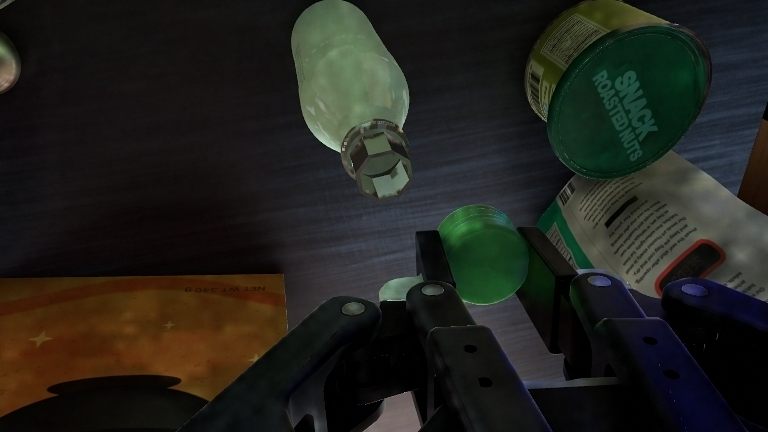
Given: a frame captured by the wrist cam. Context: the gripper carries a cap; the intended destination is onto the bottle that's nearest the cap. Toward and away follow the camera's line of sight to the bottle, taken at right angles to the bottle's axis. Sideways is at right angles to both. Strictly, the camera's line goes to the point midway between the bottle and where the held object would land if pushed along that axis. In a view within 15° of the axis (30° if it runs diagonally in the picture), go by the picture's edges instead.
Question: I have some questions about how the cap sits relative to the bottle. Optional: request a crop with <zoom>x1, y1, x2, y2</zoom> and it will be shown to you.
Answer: <zoom>300, 70, 560, 330</zoom>
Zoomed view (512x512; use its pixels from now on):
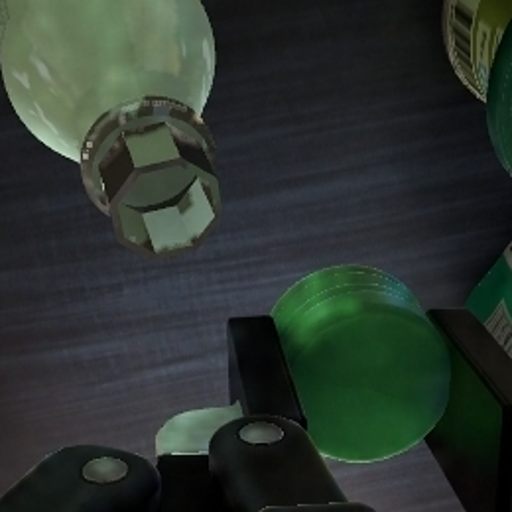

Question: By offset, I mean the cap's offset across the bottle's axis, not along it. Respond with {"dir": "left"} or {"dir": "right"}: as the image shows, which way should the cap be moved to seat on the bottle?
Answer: {"dir": "left"}

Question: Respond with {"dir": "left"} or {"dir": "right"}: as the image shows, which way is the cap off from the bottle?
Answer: {"dir": "right"}

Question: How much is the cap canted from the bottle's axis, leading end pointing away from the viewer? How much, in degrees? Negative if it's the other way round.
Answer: +15

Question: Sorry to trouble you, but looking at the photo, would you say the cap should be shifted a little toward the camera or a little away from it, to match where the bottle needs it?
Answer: toward

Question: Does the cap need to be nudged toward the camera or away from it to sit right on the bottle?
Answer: Toward it
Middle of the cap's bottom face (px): (341, 338)
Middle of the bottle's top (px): (166, 210)
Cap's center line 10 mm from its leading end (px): (355, 364)
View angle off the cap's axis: 26°
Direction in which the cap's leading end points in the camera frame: [-0.06, -0.35, 0.93]
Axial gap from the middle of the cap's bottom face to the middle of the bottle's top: 31 mm
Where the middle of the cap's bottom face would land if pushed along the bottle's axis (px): (287, 238)
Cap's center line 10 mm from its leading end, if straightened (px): (362, 376)
